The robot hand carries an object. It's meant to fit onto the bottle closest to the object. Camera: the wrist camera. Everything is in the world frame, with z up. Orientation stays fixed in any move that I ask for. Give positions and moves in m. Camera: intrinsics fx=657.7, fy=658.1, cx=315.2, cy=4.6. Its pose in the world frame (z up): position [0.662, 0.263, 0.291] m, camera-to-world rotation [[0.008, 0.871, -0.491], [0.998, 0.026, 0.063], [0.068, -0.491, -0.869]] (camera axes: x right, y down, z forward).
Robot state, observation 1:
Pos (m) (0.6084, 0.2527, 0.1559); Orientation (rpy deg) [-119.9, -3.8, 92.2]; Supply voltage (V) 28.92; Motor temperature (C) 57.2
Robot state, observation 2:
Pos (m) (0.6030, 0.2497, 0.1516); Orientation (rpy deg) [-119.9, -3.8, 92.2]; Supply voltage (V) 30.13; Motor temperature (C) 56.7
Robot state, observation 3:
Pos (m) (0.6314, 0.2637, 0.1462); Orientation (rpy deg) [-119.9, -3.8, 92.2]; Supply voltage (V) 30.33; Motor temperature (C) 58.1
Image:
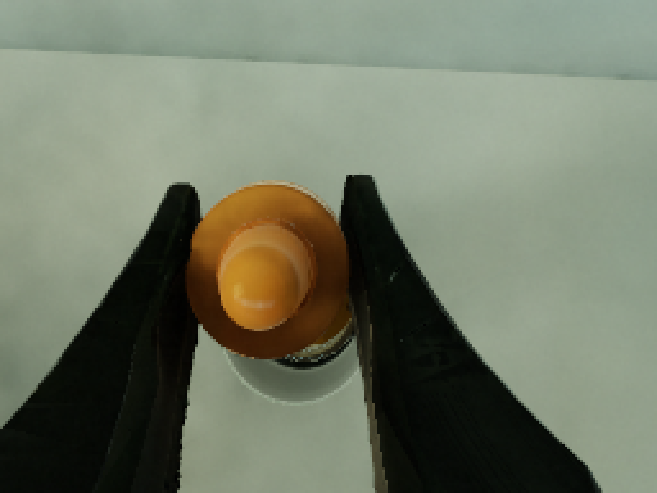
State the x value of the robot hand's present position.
0.6314
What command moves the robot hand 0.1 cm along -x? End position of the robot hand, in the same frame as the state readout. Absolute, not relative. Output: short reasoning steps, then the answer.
Now at (0.6314, 0.2637, 0.1462)
Move by (-0.0010, 0.0000, 0.0000)
x: 0.6314 - 0.0010 = 0.6304
y: 0.2637 + 0.0000 = 0.2637
z: 0.1462 + 0.0000 = 0.1462
So: (0.6304, 0.2637, 0.1462)
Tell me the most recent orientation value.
[-119.9, -3.8, 92.2]
